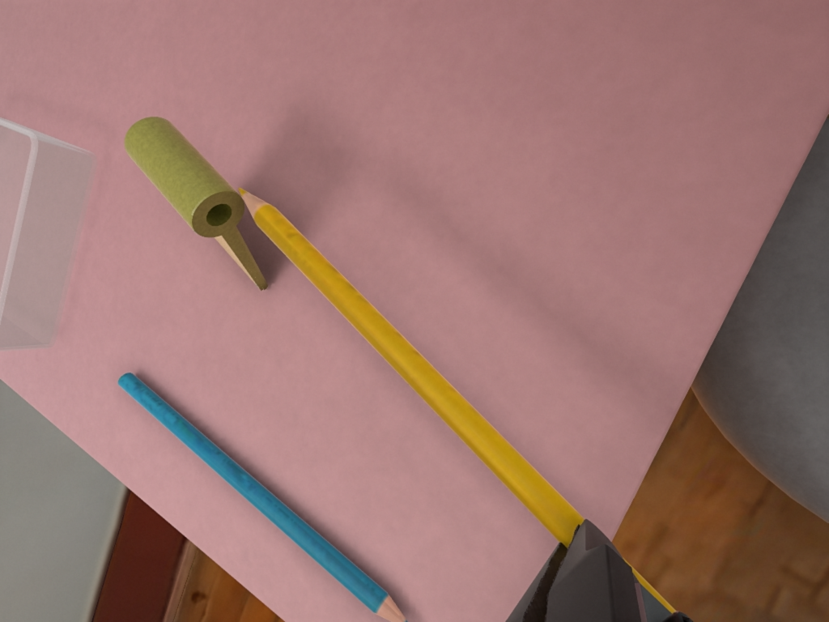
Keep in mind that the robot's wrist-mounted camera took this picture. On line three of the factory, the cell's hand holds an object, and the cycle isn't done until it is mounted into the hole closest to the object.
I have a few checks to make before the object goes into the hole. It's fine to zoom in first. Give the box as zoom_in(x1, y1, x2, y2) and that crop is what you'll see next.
zoom_in(150, 130, 310, 290)
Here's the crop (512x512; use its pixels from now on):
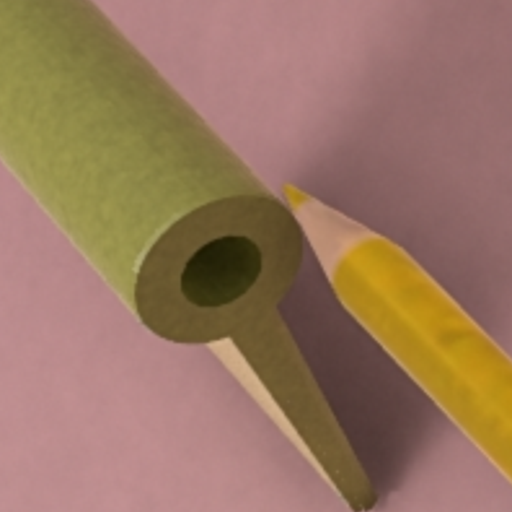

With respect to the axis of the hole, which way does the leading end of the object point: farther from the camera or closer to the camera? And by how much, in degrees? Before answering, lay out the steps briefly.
If it were straight, the object would be seen about 48° from end-on
It's seen about 48° from end-on
Its rear end leans 48 - 48 = 0°
Answer: 0°

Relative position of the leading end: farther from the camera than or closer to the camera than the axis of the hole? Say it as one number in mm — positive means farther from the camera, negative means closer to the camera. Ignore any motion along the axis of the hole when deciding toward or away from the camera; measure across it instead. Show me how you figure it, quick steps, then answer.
Leading end at (285, 186), hole at (222, 271)
Gap along the axis ≈ 0.3 mm
Pushed straight in, it lands at (283, 184)
Its miss has a component of 27.7 px closer to the camera
Scale that way ≈ 7.63 px/mm
Offset = 27.7 / 7.63 = 3.6 mm
Answer: -3.6
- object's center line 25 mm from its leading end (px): (444, 350)
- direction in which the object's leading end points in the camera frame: [-0.68, -0.66, 0.31]
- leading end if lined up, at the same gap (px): (224, 273)
